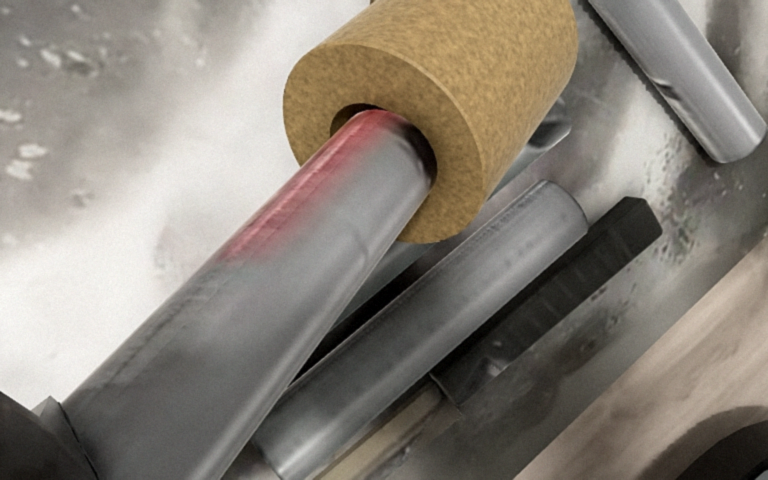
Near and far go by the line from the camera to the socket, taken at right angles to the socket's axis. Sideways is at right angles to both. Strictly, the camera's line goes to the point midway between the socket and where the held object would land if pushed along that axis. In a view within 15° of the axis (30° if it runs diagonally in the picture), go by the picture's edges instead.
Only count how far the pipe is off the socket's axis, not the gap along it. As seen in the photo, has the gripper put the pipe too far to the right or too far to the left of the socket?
It has put it too far to the right.
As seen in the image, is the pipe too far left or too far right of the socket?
Too far right
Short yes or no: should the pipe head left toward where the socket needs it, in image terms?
Yes
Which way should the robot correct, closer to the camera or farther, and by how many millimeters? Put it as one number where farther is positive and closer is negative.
+3 mm
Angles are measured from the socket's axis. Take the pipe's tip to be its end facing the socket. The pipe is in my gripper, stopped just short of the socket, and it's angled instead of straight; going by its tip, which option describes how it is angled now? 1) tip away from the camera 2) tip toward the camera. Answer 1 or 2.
1
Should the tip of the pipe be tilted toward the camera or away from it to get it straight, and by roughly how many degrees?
Toward the camera, 4°
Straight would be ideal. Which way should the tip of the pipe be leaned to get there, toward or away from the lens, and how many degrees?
Toward the lens, 4°
